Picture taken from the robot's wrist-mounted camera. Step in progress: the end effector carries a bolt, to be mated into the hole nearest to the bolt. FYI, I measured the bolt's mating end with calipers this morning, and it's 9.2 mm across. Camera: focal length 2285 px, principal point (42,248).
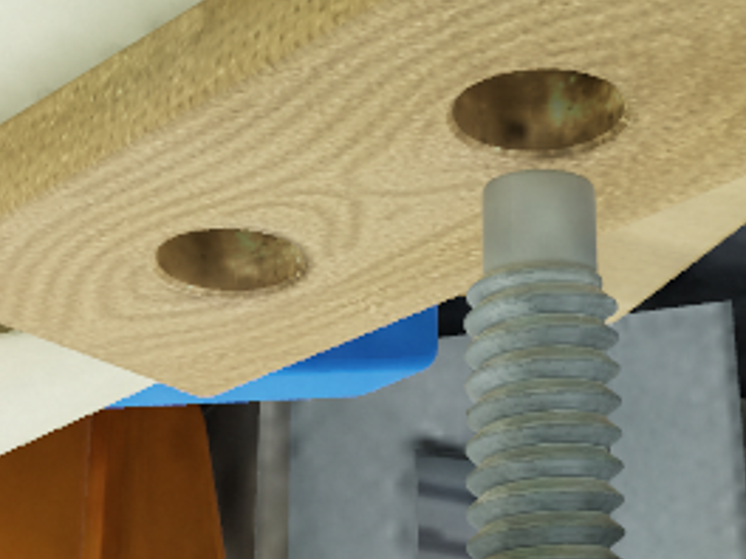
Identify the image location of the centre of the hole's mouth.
(538,115)

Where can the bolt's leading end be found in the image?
(538,184)

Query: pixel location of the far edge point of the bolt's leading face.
(538,203)

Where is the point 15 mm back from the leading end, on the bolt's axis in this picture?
(542,375)

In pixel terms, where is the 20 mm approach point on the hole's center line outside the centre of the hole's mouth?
(546,349)

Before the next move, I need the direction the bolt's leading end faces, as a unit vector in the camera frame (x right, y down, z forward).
[0.05, -0.95, 0.31]

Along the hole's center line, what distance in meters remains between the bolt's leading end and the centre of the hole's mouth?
0.007 m

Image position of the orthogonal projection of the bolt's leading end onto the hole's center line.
(541,195)

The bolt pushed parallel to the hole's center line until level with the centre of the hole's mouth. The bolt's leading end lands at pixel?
(535,103)

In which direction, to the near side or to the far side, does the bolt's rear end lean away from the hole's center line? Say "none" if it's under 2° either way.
far side

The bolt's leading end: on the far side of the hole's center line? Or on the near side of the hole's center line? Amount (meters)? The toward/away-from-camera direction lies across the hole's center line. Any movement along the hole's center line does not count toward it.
0.002 m to the near side

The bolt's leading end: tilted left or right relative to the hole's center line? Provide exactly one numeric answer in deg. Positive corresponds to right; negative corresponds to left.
1

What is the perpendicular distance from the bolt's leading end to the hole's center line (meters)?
0.002
